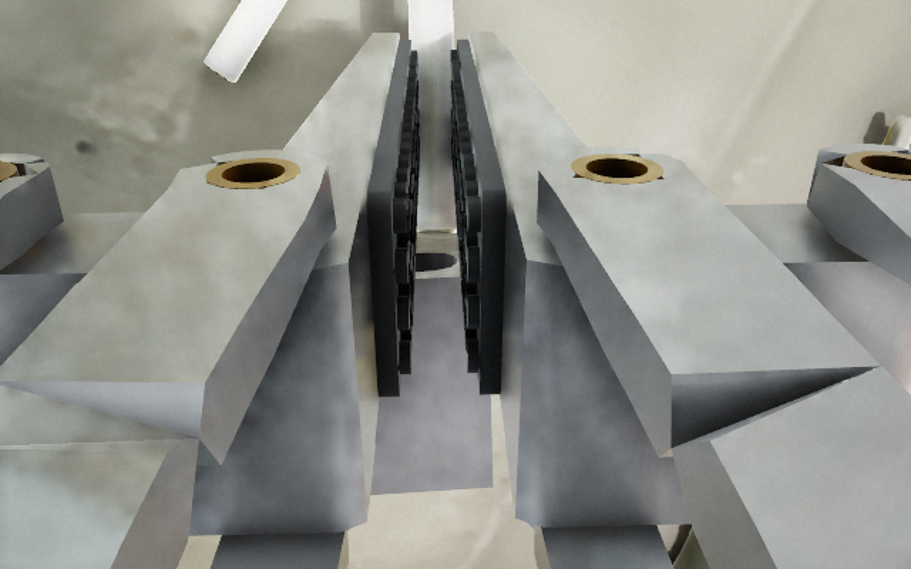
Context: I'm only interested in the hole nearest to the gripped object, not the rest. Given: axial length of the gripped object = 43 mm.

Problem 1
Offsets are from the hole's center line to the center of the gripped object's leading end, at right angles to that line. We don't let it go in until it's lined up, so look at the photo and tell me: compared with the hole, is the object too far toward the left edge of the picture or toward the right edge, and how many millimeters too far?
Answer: Toward the right edge, 4 mm
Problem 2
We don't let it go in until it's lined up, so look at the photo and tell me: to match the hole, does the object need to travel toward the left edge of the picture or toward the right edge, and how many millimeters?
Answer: Toward the left edge, 4 mm
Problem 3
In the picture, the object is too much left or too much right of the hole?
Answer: Too much right
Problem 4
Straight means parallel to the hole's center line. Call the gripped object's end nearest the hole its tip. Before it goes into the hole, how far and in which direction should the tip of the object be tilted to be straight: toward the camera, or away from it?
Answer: 21.2° away from the camera
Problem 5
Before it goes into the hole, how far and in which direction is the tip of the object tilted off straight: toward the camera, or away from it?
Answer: 21.2° toward the camera
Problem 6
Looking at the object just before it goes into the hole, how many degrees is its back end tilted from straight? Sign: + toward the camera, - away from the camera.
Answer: -21.2°
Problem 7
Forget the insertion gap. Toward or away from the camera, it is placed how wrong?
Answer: Too far away from the camera
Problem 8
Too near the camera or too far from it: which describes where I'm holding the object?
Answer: Too far from it.
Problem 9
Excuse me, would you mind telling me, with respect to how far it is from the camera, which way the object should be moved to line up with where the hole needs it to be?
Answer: Nearer the camera
